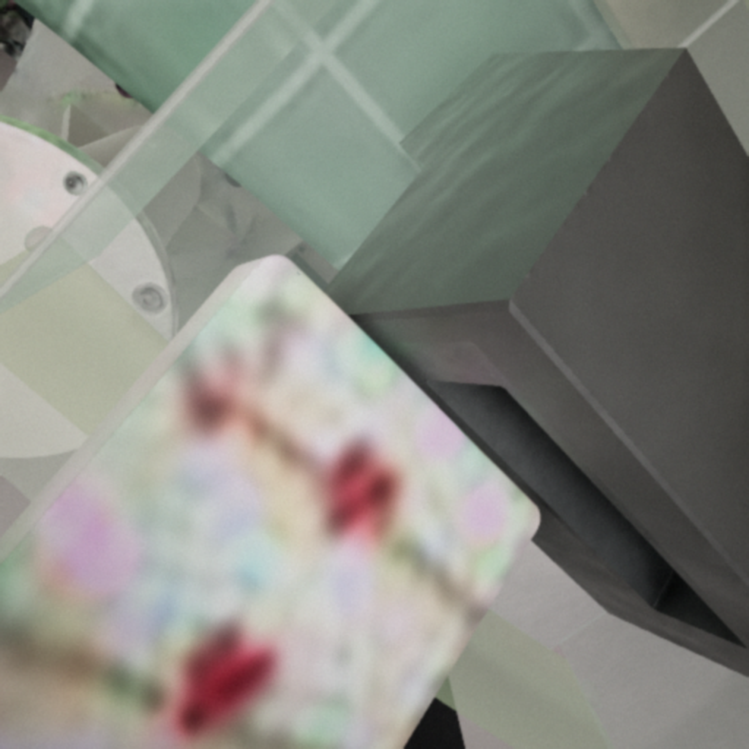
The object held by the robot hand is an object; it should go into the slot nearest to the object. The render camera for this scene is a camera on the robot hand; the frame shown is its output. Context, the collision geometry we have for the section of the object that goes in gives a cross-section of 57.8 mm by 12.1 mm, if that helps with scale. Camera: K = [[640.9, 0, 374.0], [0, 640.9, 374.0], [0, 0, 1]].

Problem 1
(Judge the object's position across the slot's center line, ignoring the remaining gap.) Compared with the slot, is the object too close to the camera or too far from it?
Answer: Too close

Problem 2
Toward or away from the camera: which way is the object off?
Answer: Toward the camera

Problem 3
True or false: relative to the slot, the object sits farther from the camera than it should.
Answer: False

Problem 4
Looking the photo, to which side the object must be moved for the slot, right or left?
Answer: Right
